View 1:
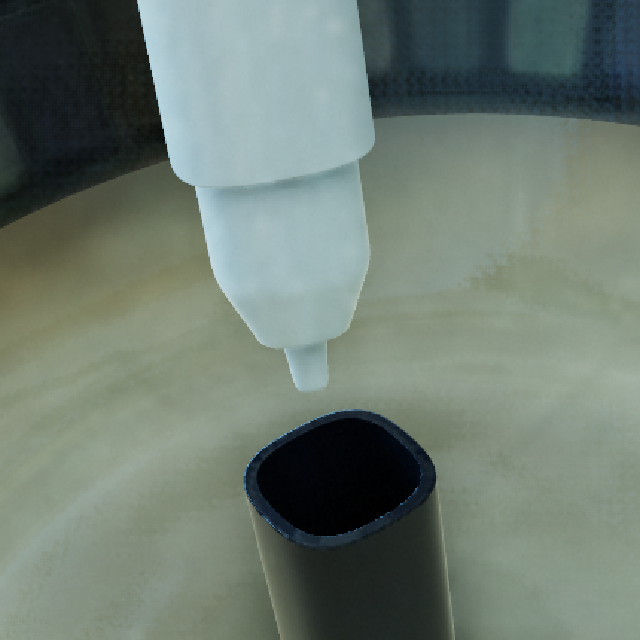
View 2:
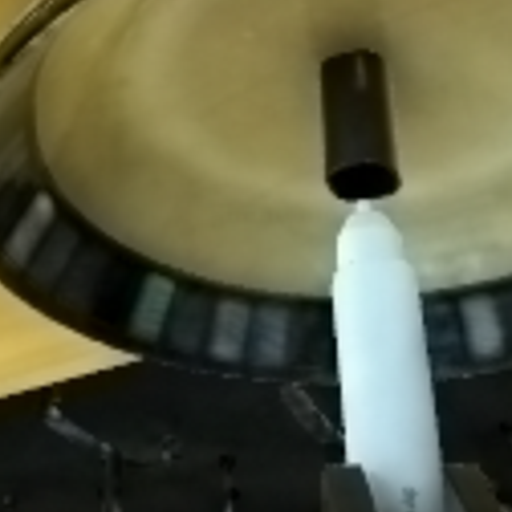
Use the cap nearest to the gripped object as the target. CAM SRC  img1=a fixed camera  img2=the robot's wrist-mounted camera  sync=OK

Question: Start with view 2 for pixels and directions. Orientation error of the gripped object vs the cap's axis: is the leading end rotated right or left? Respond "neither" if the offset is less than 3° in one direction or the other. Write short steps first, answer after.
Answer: Leading end at (363, 202)
50 mm back along its center line: (385, 381)
If it were straight, that would be at (376, 404)
The difference has a component of 10.2 px right
At about 4.81 px/mm, that's 10.2 / 4.81 = 2.1 mm
Its rear end leans asin(2.1 / 50) = 2° that way, so its leading end points left
=> neither

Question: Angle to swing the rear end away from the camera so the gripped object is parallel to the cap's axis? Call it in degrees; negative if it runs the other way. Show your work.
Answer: If it were straight, the gripped object would be seen about 58° from end-on
It's seen about 47° from end-on
Its rear end leans 58 - 47 = 11° towards the camera, so its leading end points away from the camera
=> 11

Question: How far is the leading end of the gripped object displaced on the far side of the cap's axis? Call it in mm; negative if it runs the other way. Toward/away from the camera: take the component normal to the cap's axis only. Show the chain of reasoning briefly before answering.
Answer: View 2: leading end at (363, 202), cap at (363, 181)
View 1: leading end at (312, 388), cap at (338, 475)
Let g be the gap along the axis, d the offset away from view 2's camera, and s the offset to the right in view 2
s ≈ -0.4 mm
In view 2 it looks 4.8 mm out along the axis: 0.84 g + 0.54 d = 4.8
In view 1 it looks 8.9 mm out along the axis: 0.71 g - 0.69 d + 0.13 s = 8.9
Solving: g = 8.5 mm, d = -4.3 mm
=> -4.3

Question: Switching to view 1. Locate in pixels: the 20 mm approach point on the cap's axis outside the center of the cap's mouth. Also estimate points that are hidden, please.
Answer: (312, 321)

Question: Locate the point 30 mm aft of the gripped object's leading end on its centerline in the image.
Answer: (262, 91)

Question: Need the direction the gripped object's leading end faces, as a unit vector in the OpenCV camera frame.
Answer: [0.11, 0.83, 0.55]

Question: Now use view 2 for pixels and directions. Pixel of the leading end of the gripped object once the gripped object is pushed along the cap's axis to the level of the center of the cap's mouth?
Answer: (360, 172)

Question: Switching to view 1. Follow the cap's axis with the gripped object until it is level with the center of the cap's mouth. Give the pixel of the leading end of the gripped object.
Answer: (323, 450)
